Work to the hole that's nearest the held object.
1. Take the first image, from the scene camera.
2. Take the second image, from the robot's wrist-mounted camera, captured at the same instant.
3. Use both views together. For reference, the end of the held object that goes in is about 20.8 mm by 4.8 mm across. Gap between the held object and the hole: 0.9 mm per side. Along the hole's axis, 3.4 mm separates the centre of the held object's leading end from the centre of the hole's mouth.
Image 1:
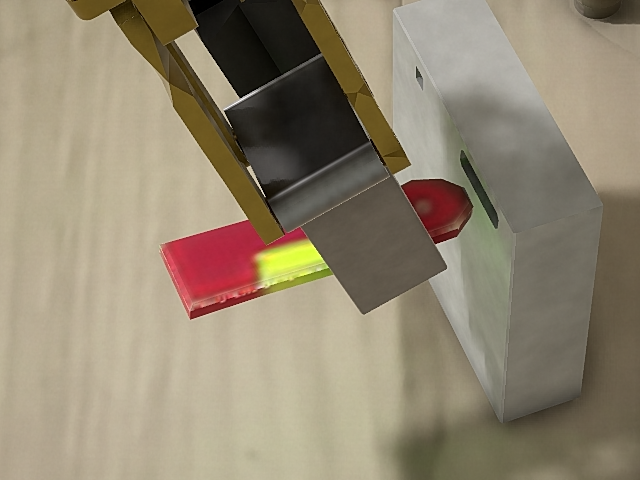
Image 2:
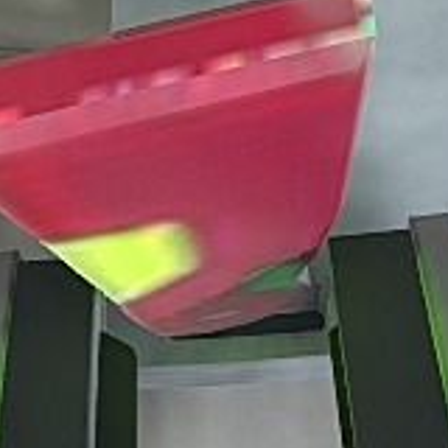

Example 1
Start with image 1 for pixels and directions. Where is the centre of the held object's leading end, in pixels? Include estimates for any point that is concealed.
[469, 199]

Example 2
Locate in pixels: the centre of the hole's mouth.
[479, 189]

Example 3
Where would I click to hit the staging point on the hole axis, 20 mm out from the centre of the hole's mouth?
[398, 214]

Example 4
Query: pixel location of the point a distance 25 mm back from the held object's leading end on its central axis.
[368, 228]

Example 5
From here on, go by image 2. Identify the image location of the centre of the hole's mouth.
[248, 312]

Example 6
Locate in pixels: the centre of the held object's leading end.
[230, 310]

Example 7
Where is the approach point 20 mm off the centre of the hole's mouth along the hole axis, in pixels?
[239, 273]

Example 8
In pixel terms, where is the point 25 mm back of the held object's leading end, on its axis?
[213, 270]

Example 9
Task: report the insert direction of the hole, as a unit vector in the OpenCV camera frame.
[-0.02, 0.44, 0.90]

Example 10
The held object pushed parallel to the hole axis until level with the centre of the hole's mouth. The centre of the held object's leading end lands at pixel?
[232, 315]

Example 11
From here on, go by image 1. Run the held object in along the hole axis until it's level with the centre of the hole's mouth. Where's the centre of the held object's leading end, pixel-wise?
[482, 195]

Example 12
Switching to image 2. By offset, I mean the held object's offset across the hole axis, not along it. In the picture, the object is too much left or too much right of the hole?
Too much left

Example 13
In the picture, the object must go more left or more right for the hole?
More right

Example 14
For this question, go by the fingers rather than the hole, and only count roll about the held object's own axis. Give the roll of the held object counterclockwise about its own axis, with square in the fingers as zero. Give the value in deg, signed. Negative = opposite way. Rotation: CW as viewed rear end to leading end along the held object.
+9.9

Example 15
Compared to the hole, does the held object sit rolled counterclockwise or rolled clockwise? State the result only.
counterclockwise

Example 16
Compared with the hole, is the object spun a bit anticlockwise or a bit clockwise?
anticlockwise

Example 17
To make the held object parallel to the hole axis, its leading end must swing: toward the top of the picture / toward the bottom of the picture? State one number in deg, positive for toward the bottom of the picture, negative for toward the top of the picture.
+3.2

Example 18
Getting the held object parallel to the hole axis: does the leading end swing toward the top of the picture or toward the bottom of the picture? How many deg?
3.2° down
